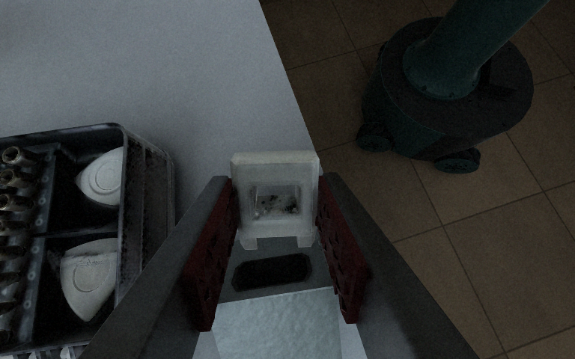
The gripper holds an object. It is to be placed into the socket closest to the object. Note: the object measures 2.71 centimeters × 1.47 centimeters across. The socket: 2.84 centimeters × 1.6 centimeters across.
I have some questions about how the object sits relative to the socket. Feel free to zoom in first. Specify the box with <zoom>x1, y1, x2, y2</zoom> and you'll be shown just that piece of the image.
<zoom>130, 109, 380, 359</zoom>
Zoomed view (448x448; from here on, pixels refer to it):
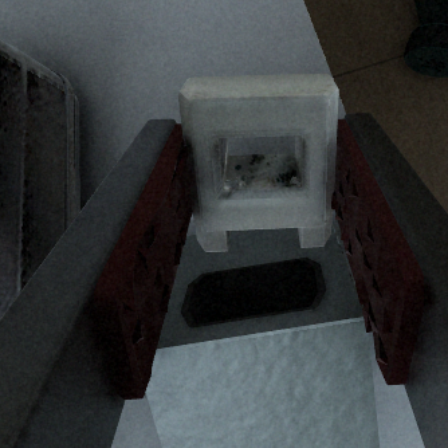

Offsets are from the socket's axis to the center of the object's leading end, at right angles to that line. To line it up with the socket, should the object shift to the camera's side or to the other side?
the other side

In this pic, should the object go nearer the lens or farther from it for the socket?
Farther

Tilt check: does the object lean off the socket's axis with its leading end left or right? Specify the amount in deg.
Left, 6°

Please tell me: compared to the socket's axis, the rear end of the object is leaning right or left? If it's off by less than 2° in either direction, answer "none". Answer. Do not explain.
Right

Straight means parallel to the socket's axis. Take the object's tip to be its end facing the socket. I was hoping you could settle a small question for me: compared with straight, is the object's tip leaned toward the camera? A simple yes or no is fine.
No

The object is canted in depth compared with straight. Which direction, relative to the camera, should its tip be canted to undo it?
Toward the camera

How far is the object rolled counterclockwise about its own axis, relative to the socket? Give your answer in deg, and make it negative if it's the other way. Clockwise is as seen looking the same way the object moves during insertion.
-1

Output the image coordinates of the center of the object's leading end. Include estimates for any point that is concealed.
(264, 236)

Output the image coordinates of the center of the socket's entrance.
(254, 289)

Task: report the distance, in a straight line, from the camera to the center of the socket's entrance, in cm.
9.3 cm

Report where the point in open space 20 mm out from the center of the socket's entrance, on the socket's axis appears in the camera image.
(238, 207)

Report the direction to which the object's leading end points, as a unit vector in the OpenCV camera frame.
[0.02, 0.92, 0.39]

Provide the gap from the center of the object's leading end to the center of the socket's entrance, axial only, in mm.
13.4 mm

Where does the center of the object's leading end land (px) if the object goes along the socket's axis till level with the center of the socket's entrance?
(274, 291)

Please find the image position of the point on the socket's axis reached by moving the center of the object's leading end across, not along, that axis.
(244, 235)
